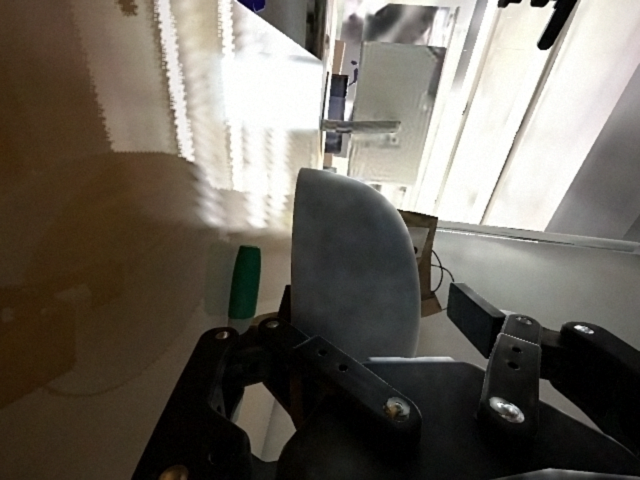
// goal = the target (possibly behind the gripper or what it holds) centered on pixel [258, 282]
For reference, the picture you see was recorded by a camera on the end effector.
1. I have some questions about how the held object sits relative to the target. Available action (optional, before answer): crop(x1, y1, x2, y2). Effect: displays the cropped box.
crop(110, 100, 490, 480)
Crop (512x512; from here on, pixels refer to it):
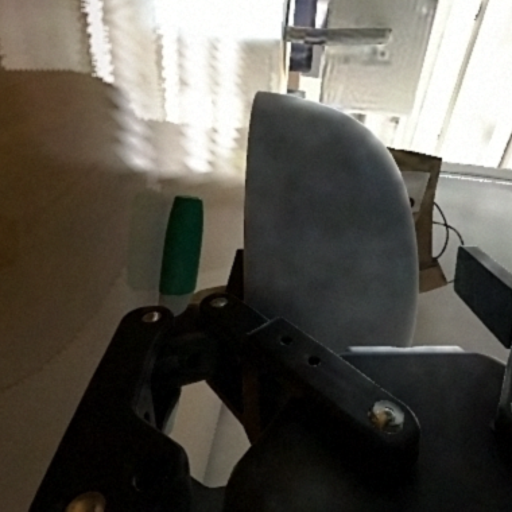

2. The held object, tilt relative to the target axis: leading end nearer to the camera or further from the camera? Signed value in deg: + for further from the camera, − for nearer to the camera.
-1

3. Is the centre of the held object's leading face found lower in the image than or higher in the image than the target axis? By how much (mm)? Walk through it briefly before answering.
Leading end at (261, 255), target at (199, 246)
Gap along the axis ≈ 35.7 mm
Pushed straight on, it lands at (198, 246)
Its miss has a component of 0.6 px toward the bottom of the picture
Scale that way ≈ 1.82 px/mm
Offset = 0.6 / 1.82 = 0.3 mm
Final answer: 0.3 mm lower

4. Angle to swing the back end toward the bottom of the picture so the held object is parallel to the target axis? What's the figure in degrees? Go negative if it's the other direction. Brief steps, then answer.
Leading end at (261, 255)
50 mm back along its center line: (352, 254)
If it were straight, that would be at (352, 267)
The difference has a component of 12.5 px toward the top of the picture
At about 1.85 px/mm, that's 12.5 / 1.85 = 6.8 mm
Its back end leans asin(6.8 / 50) = 8° that way, so its leading end points toward the bottom of the picture
Final answer: 8

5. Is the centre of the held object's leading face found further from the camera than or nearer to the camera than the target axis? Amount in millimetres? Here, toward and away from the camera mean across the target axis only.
Unclear from this view: probably between 6.0 mm nearer and 7.0 mm further. A closer look or another angle would help.

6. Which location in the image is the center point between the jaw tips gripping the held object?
(350, 256)

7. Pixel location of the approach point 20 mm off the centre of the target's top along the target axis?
(234, 250)

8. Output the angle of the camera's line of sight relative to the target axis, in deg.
75

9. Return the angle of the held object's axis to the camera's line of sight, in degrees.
86
